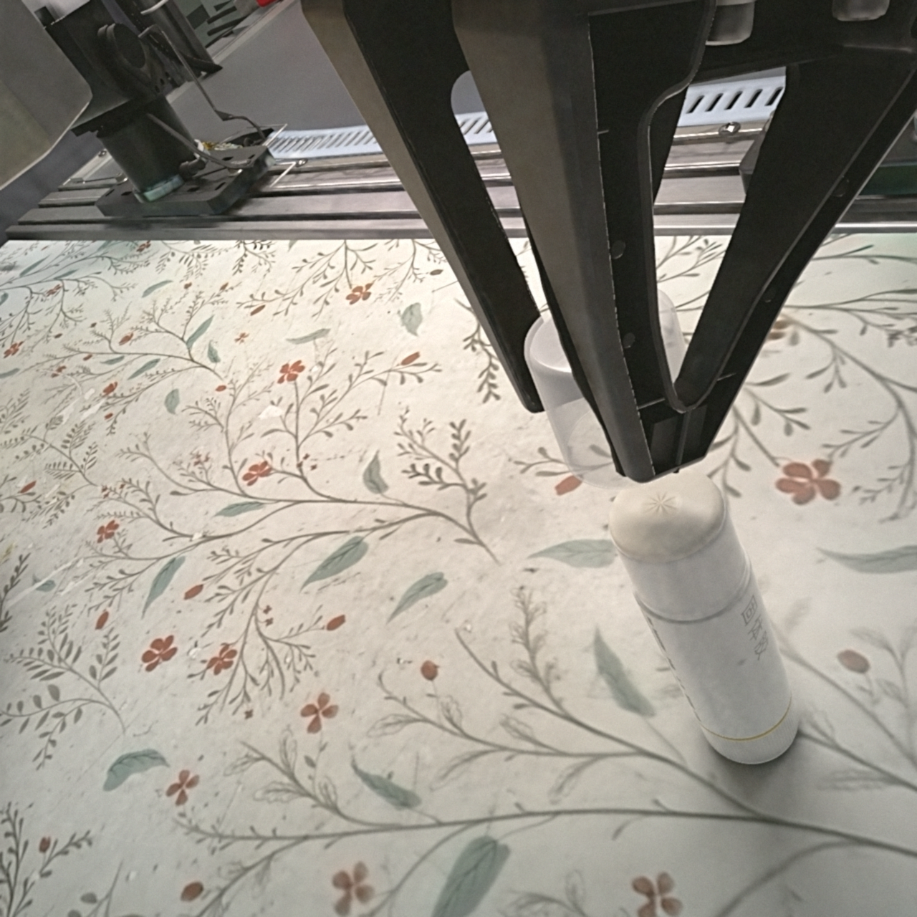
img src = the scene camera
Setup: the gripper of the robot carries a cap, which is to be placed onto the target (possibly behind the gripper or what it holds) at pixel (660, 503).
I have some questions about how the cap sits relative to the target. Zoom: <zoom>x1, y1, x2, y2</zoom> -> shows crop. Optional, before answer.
<zoom>500, 360, 740, 600</zoom>
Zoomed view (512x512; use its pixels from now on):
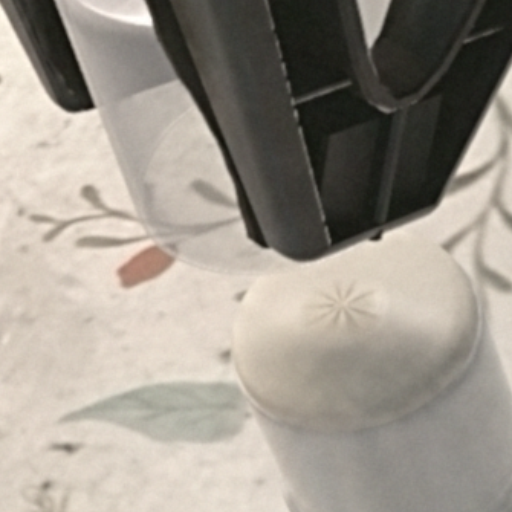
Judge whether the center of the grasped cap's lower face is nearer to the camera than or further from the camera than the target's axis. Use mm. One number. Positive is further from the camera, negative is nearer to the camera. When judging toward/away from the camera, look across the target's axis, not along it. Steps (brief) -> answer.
Lower end at [283, 164], target at [343, 305]
Gap along the axis ≈ 19.1 mm
Pushed straight on, it lands at [340, 304]
Its miss has a component of 1.9 px further from the camera
Scale that way ≈ 8.26 px/mm
Offset = 1.9 / 8.26 = 0.2 mm
So: 0.2
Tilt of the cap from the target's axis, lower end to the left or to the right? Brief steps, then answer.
Lower end at [283, 164]
10 mm back along its center line: [254, 75]
If it were straight, that would be at [249, 81]
The difference has a component of 7.0 px to the right
At about 12.58 px/mm, that's 7.0 / 12.58 = 0.6 mm
Its upper end leans asin(0.6 / 10) = 3° that way, so its lower end points to the left
So: Left
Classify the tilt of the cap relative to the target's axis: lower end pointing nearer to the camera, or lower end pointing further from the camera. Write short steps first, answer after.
Lower end at [283, 164]
10 mm back along its center line: [254, 75]
If it were straight, that would be at [249, 81]
The difference has a component of 3.7 px further from the camera
At about 8.06 px/mm, that's 3.7 / 8.06 = 0.5 mm
Its upper end leans asin(0.5 / 10) = 3° that way, so its lower end points nearer to the camera
So: Nearer
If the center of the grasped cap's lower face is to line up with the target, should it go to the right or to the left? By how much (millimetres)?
Right, 0.1 mm
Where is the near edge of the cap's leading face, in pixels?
[324, 264]
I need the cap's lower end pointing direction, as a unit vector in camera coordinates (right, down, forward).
[0.36, 0.70, 0.61]
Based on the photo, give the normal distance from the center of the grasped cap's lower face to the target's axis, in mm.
0.3 mm
